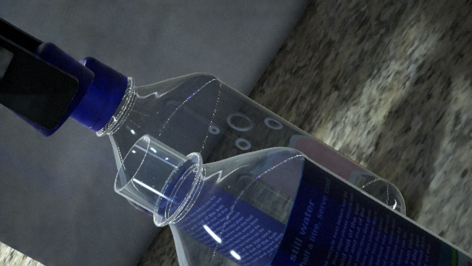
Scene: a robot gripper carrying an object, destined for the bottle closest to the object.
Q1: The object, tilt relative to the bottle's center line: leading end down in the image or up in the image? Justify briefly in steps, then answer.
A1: Leading end at (69, 105)
10 mm back along its center line: (48, 89)
If it were straight, that would be at (47, 92)
The difference has a component of 3.1 px up in the image
At about 2.65 px/mm, that's 3.1 / 2.65 = 1.2 mm
Its back end leans asin(1.2 / 10) = 7° that way, so its leading end points down in the image
Answer: down

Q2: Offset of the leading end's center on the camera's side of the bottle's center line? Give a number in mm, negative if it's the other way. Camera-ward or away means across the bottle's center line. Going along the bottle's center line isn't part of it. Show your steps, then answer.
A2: Leading end at (69, 105), bottle at (132, 163)
Gap along the axis ≈ 30.5 mm
Pushed straight on, it lands at (136, 143)
Its miss has a component of 5.8 px farther from the camera
Scale that way ≈ 0.72 px/mm
Offset = 5.8 / 0.72 = 8.1 mm
Answer: -8.1

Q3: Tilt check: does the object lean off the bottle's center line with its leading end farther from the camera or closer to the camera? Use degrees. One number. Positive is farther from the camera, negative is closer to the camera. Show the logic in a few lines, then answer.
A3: If it were straight, the object would be seen about 77° from end-on
It's seen about 80° from end-on
Its back end leans 80 - 77 = 3° farther from the camera, so its leading end points closer to the camera
Answer: -3
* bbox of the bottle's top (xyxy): [114, 134, 150, 192]
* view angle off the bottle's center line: 74°
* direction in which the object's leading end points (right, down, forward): [0.77, 0.59, 0.26]
